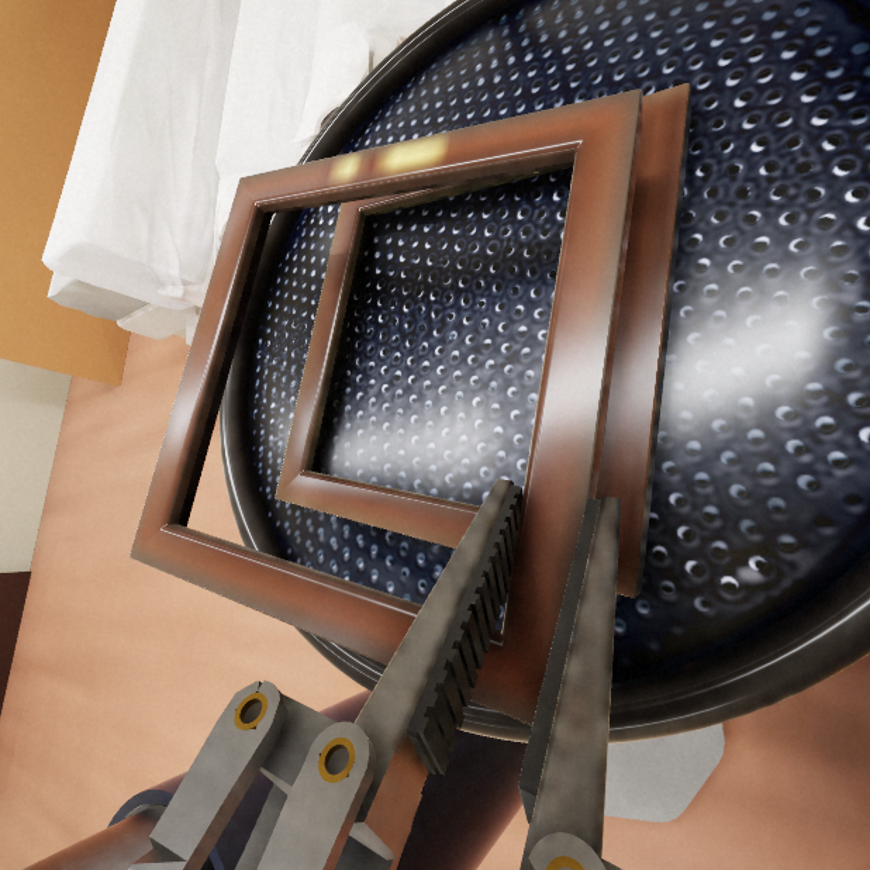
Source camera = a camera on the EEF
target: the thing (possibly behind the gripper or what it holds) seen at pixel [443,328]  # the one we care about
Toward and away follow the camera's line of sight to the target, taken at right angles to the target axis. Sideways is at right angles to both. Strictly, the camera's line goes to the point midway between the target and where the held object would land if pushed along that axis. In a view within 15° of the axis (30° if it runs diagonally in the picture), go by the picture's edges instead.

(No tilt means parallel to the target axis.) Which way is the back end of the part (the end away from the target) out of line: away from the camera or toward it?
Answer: Toward it

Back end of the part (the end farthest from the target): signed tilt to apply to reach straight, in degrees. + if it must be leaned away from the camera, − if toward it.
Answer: 6°

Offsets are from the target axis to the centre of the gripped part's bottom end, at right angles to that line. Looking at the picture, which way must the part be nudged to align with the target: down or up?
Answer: Up

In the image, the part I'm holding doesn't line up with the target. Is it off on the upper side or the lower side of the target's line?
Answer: lower

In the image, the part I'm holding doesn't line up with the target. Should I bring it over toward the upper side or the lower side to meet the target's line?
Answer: upper

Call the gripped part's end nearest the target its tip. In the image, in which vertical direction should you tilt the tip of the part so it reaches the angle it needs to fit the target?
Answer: Up

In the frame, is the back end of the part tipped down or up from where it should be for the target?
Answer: up
